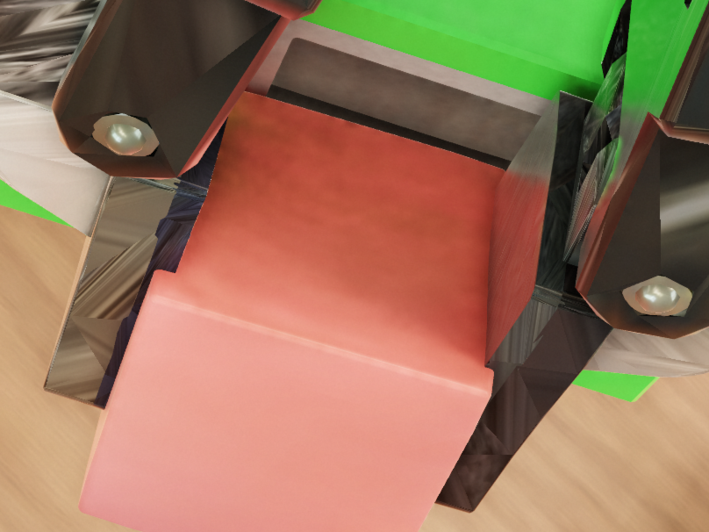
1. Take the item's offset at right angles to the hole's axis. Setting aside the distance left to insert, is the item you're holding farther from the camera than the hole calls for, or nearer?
Farther
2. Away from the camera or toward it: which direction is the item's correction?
Toward the camera.
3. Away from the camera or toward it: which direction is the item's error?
Away from the camera.
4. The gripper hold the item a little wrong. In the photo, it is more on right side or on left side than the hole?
Left side
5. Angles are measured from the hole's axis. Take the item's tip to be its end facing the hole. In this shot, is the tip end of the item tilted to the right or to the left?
It's tilted to the left.
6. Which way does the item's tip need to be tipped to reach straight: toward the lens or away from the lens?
Toward the lens, by 14.1°.
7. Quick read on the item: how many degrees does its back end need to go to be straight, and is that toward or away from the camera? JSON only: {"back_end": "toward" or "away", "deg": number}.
{"back_end": "away", "deg": 14.1}
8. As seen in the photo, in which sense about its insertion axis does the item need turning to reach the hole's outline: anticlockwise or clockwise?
clockwise
